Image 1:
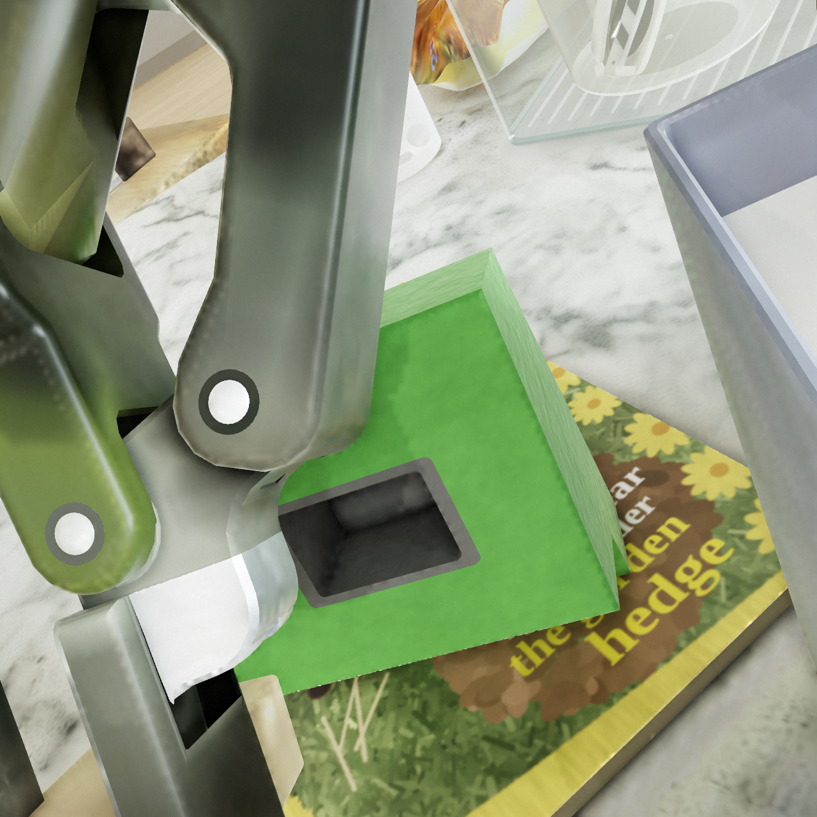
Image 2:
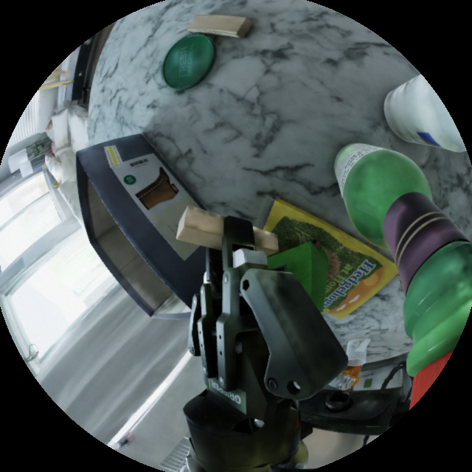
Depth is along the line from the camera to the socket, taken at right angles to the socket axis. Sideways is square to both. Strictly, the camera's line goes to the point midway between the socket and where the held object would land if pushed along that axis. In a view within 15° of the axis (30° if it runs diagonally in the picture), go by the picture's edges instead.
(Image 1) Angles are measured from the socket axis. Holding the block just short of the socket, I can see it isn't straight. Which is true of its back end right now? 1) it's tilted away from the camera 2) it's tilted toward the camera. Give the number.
2

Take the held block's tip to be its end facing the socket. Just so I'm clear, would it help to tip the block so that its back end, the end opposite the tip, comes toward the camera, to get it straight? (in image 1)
No

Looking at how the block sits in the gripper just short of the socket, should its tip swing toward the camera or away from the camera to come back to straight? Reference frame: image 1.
Its tip should swing 21° toward the camera.

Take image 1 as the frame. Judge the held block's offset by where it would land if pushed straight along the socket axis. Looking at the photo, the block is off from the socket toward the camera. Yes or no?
No

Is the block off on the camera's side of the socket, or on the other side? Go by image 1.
the other side

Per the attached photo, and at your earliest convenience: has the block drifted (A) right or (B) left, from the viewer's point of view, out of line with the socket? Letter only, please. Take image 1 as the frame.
B

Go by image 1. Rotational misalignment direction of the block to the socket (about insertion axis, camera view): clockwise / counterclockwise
clockwise

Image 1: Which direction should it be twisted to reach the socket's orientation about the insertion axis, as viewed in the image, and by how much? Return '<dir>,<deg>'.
counterclockwise,6
